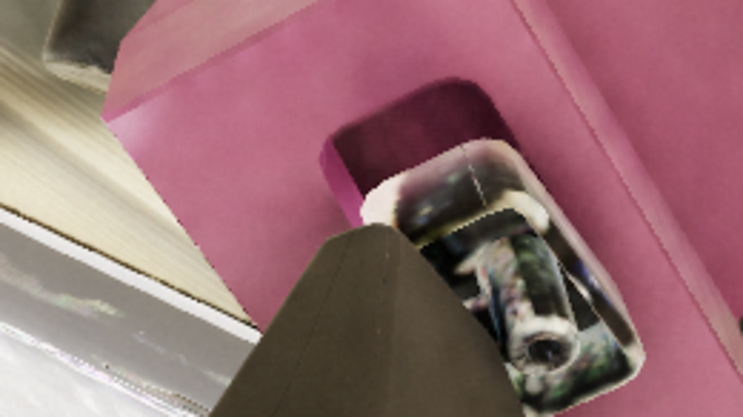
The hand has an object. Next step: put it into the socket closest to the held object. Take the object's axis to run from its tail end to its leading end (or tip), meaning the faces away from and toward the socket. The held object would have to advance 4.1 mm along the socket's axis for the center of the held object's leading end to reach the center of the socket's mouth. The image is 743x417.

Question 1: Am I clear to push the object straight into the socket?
No. Tilt the object's tail end 5° to the left and 10° nearer to the camera, pivoting on its leading end. Move the object 2.2 mm to the left. Then guide it straight in.

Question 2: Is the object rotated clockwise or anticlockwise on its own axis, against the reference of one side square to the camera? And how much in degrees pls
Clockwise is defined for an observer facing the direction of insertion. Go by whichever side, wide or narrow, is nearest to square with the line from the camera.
Anticlockwise, 18°
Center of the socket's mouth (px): (456, 221)
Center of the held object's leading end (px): (491, 246)
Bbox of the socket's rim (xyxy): [295, 61, 610, 366]
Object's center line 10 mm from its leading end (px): (517, 356)
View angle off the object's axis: 43°
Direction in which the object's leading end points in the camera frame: [-0.10, -0.60, 0.80]
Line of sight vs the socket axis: 32°
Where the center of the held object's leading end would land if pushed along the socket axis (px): (488, 214)
